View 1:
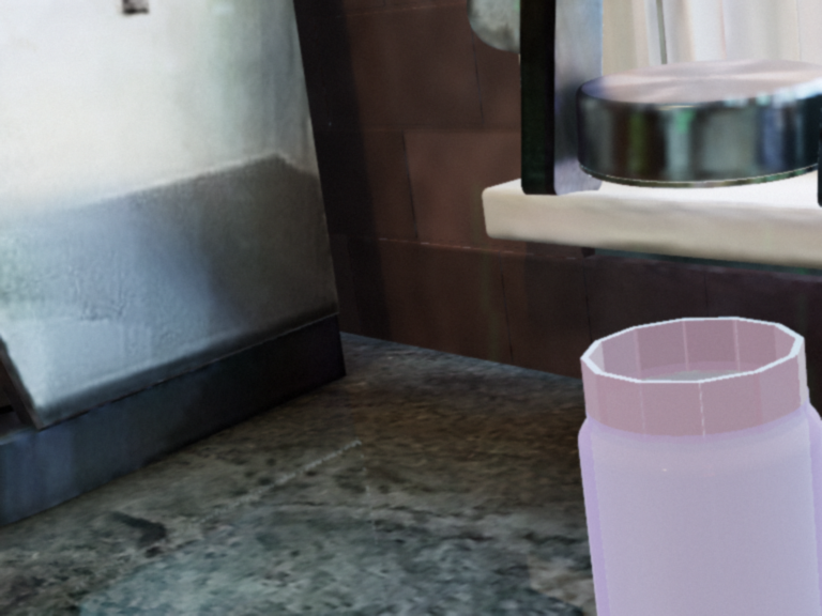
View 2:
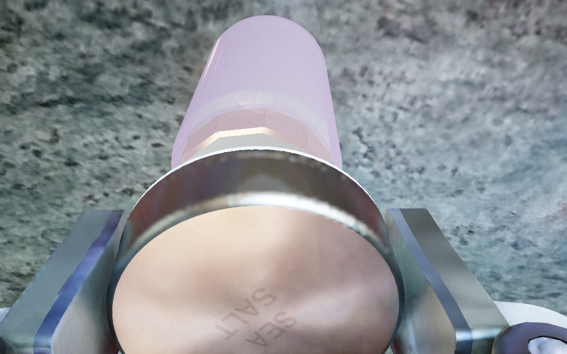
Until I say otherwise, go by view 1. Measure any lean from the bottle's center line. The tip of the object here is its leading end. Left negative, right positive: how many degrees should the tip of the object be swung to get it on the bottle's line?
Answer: 3°
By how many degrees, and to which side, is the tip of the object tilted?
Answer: 3° to the left
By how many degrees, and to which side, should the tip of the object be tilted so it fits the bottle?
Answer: 3° to the right
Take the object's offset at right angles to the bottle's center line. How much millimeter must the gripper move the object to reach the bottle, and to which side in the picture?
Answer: 5.4 mm to the left
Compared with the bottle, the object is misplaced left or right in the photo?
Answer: Right
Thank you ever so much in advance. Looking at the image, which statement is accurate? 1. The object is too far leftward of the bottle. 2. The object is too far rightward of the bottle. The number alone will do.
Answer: 2
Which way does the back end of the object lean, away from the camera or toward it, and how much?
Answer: Toward the camera, 4 degrees.
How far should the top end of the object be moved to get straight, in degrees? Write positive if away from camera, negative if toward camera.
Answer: +4°
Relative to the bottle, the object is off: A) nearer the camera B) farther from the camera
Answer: B
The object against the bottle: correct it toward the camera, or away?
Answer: toward the camera
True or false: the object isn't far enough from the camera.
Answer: False
